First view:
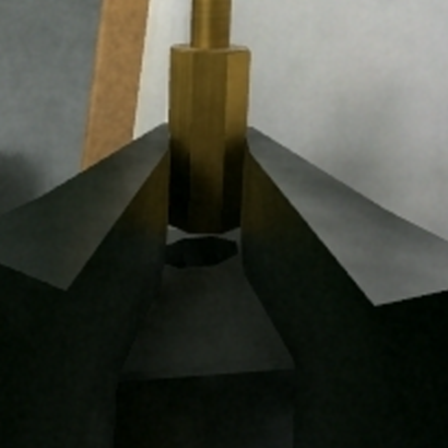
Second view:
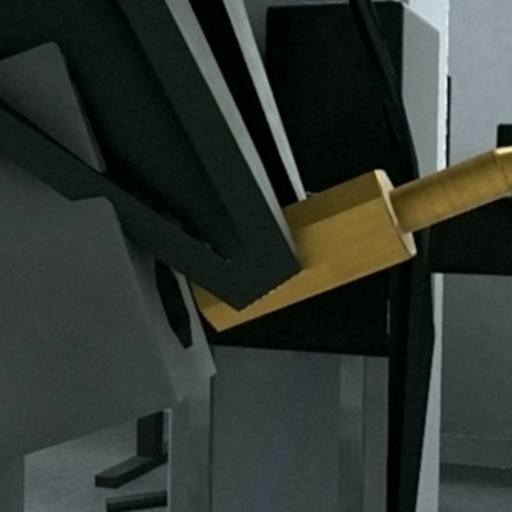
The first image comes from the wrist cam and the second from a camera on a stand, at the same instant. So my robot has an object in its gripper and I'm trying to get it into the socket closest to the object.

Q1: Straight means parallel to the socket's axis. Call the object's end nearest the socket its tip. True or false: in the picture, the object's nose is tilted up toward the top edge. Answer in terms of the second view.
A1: False
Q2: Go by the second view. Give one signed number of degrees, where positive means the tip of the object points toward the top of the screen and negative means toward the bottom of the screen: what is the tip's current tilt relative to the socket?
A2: -2.7
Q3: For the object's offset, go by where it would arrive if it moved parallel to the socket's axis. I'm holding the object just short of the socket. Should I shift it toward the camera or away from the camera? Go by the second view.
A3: I should shift it away from the camera.
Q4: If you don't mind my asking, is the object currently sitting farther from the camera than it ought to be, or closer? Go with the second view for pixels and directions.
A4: closer
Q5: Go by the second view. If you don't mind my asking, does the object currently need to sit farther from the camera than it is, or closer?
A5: farther
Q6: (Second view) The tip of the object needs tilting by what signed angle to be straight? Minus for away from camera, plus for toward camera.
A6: +7.7°
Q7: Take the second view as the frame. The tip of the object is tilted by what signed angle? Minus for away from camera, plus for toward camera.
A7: -7.7°
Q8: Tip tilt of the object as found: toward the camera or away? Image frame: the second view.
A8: As found, the tip is tilted 7.7° away from the camera.
